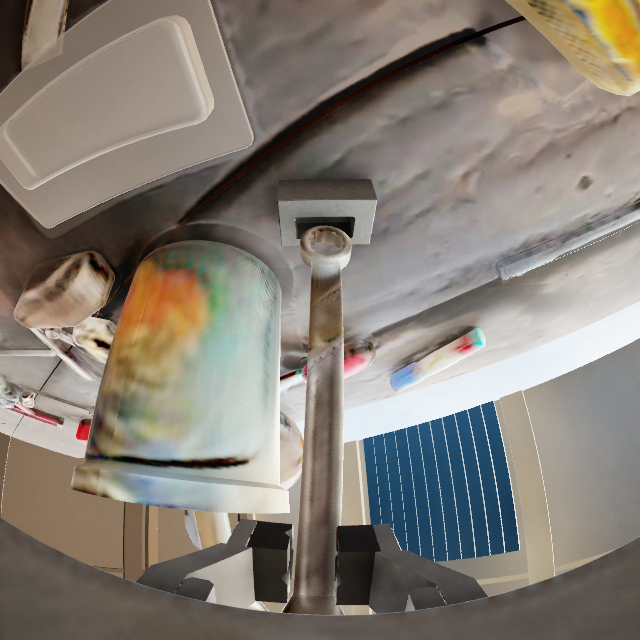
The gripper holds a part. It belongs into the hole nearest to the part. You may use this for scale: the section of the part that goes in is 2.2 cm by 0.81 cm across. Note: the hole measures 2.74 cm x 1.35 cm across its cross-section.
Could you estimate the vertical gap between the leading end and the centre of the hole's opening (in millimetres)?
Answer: 3 mm
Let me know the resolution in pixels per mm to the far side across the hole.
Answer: 1.6
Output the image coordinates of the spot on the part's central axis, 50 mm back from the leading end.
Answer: (322, 324)
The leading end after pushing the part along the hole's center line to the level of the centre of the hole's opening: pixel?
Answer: (324, 227)
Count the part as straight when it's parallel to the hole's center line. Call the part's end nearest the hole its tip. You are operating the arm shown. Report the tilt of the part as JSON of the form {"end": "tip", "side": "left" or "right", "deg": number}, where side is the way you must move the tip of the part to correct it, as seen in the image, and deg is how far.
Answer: {"end": "tip", "side": "left", "deg": 5.0}
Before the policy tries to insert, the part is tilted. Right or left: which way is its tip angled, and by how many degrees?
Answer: Right, 5.0 degrees
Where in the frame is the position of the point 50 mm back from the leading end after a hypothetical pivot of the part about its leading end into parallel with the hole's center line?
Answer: (334, 325)
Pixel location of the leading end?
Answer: (325, 231)
